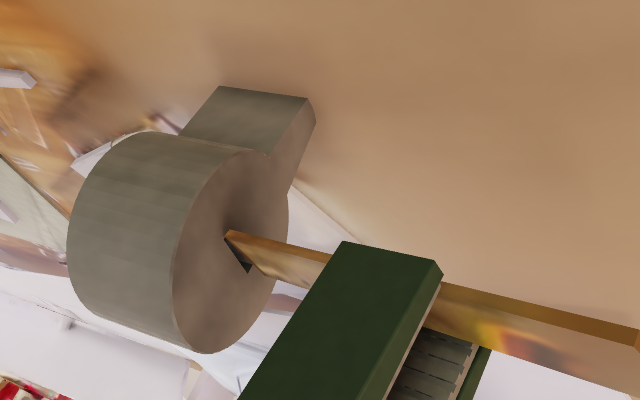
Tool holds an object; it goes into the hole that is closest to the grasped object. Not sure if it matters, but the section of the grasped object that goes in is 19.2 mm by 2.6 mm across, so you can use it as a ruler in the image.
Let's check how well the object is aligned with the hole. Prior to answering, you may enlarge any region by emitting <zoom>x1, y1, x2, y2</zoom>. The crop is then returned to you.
<zoom>190, 100, 410, 320</zoom>
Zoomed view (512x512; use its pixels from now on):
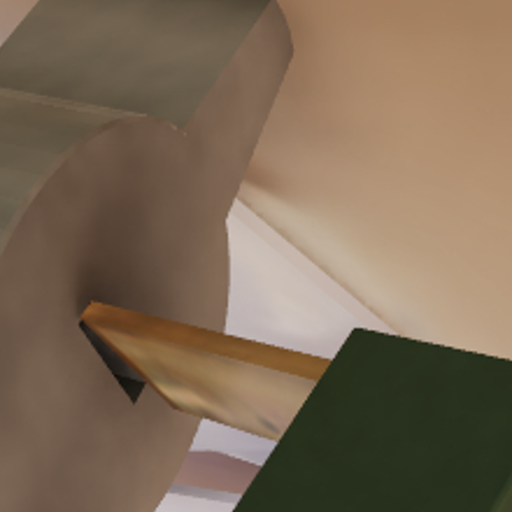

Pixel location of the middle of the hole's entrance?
(113, 355)

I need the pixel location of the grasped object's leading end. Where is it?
(130, 355)

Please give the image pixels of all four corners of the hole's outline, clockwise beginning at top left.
(91, 300), (145, 382), (134, 405), (77, 324)

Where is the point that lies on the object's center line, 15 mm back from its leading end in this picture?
(215, 379)

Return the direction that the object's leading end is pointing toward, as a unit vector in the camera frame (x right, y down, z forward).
[-0.72, -0.12, 0.69]

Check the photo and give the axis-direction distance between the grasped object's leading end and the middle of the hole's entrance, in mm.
4.5

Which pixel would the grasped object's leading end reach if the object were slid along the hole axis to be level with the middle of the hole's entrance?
(99, 346)

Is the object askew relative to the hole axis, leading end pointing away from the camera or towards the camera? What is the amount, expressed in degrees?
19 degrees away

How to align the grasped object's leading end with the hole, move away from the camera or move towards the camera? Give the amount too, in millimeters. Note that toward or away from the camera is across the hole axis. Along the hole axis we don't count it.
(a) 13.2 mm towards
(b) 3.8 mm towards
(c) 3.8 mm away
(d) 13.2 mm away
c
